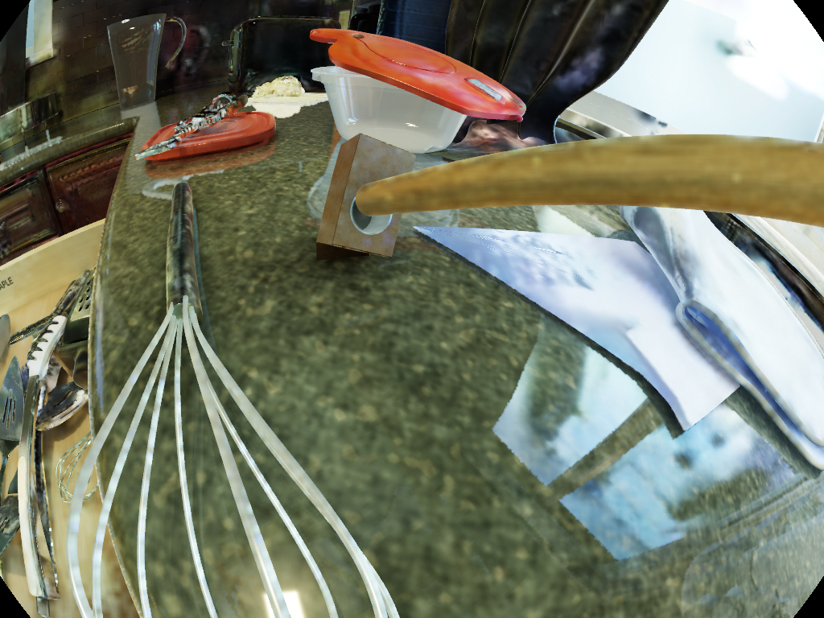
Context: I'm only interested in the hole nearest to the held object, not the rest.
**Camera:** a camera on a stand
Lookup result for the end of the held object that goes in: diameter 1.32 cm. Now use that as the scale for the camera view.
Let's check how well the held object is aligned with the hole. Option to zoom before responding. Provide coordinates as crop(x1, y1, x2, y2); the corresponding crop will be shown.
crop(290, 120, 440, 270)
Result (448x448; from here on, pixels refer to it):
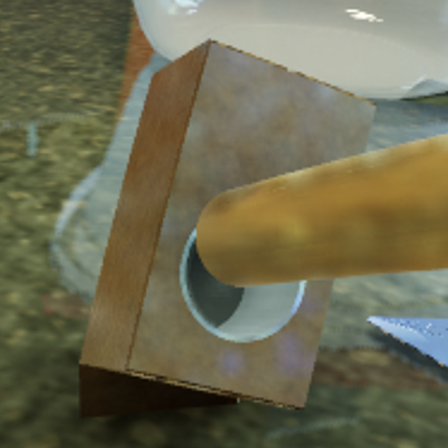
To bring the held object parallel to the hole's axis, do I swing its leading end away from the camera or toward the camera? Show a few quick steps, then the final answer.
Leading end at (235, 238)
30 mm back along its center line: (359, 219)
If it were straight, that would be at (350, 221)
The difference has a component of 9.8 px away from the camera
At about 8.05 px/mm, that's 9.8 / 8.05 = 1.2 mm
Its back end leans asin(1.2 / 30) = 2° that way, so its leading end points toward the camera
Answer: away
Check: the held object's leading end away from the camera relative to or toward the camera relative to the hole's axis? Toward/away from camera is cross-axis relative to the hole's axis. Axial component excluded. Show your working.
Leading end at (235, 238), hole at (244, 272)
Gap along the axis ≈ 11.2 mm
Pushed straight in, it lands at (204, 243)
Its miss has a component of 37.1 px toward the camera
Scale that way ≈ 6.38 px/mm
Offset = 37.1 / 6.38 = 5.8 mm
Answer: toward
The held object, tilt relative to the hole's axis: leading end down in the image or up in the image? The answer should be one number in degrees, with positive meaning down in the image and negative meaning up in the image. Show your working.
Leading end at (235, 238)
30 mm back along its center line: (359, 219)
If it were straight, that would be at (350, 221)
The difference has a component of 1.6 px up in the image
At about 9.19 px/mm, that's 1.6 / 9.19 = 0.2 mm
Its back end leans asin(0.2 / 30) = 0° that way
Answer: 0
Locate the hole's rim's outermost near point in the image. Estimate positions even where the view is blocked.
(185, 281)
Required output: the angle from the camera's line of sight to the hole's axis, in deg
24 degrees
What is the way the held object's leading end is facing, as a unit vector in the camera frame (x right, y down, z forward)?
[-0.55, -0.20, 0.81]
